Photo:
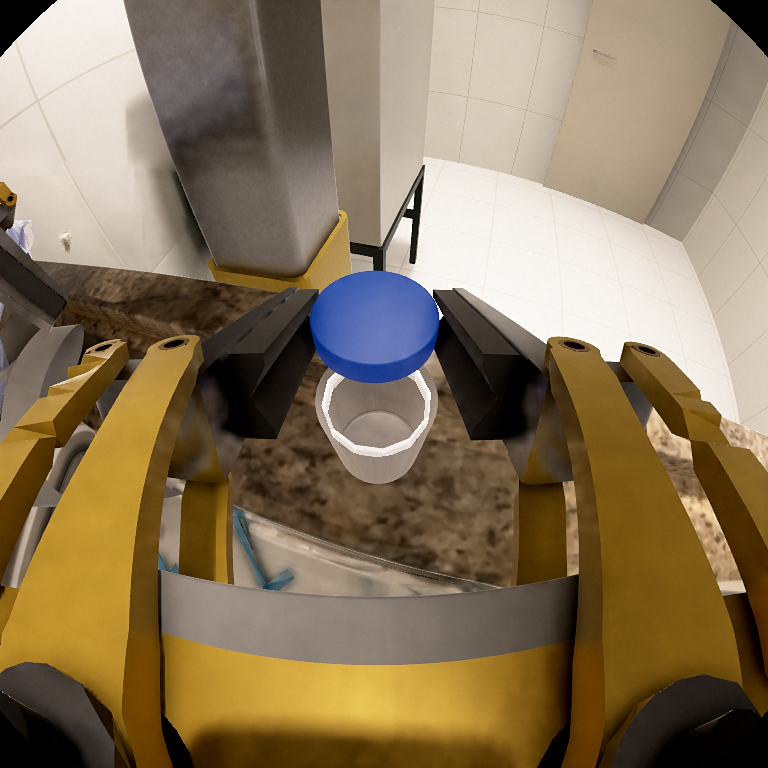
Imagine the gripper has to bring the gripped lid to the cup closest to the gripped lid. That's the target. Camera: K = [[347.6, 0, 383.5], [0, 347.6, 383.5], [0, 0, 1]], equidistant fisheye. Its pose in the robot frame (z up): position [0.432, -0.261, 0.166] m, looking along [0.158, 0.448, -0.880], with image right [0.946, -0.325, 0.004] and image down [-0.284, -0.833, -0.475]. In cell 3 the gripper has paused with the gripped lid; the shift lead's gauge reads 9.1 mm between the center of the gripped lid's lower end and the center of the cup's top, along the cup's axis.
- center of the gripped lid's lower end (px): [374, 330]
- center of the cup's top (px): [376, 399]
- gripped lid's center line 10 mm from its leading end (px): [374, 312]
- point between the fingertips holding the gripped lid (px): [375, 313]
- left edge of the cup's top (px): [321, 400]
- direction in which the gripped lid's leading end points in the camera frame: [-0.02, 0.52, 0.85]
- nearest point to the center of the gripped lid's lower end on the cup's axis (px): [376, 387]
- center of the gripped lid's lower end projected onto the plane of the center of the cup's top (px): [375, 344]
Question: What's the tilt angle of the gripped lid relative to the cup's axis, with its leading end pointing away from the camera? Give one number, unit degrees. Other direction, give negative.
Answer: -3
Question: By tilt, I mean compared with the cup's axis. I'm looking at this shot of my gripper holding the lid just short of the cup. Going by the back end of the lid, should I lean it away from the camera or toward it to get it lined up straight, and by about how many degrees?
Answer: Toward the camera, 3°
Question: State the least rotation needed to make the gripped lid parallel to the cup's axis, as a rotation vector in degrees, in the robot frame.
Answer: [3, -2, 0]
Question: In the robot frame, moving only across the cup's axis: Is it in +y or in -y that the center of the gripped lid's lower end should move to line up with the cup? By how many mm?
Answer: 22.6 mm -y
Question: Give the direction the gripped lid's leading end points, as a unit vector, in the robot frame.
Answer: [-0.03, -0.04, -1.00]
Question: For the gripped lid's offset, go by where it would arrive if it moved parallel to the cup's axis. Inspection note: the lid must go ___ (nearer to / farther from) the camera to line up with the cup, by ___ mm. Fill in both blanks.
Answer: Nearer to, 23.7 mm
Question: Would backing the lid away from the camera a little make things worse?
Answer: Yes
